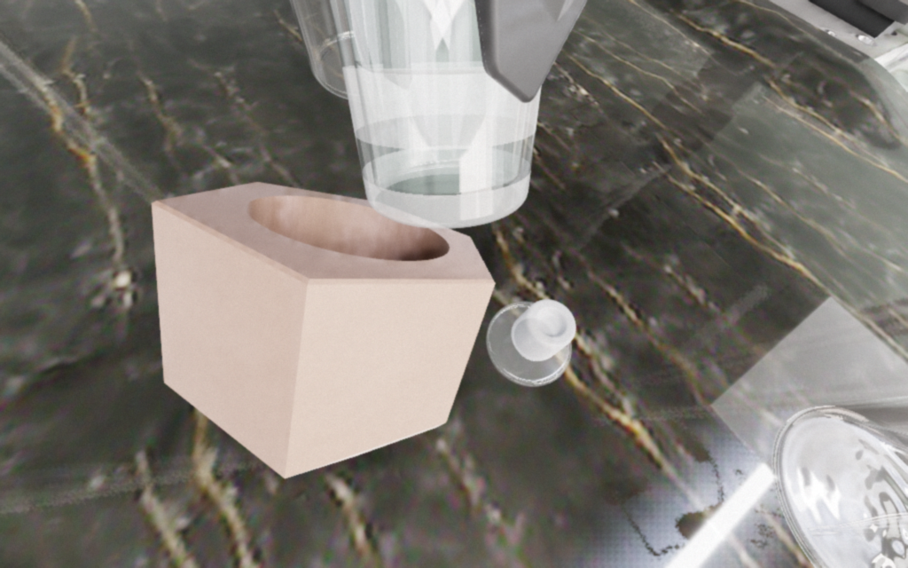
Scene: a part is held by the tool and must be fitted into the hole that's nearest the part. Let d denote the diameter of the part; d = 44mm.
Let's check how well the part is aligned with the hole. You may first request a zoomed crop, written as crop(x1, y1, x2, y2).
crop(130, 0, 680, 550)
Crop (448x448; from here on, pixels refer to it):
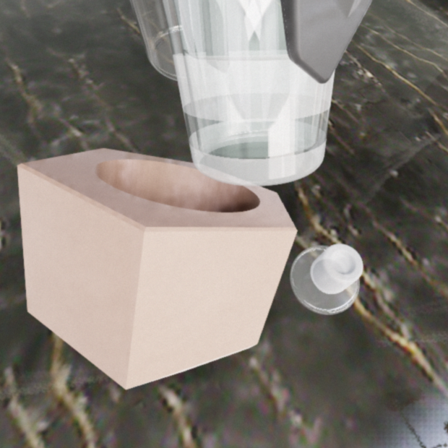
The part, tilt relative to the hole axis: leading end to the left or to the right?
Right
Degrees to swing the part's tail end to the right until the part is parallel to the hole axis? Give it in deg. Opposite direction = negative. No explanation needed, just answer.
+18
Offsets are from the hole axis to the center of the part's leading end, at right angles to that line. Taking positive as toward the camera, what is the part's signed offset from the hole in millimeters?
-14.4 mm
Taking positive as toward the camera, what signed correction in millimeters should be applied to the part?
+14.4 mm
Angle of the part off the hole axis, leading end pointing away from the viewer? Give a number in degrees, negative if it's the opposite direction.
+14
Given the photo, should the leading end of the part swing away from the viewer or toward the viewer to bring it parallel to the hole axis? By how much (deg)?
Toward, 14 degrees
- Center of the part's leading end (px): (258, 161)
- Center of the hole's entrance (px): (186, 182)
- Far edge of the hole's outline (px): (196, 169)
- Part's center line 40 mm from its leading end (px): (254, 9)
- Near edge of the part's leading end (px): (265, 189)
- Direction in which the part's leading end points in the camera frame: [0.02, 0.81, 0.59]
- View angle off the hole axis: 76 degrees
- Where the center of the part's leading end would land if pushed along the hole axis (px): (251, 187)
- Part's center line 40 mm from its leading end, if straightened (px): (294, 25)
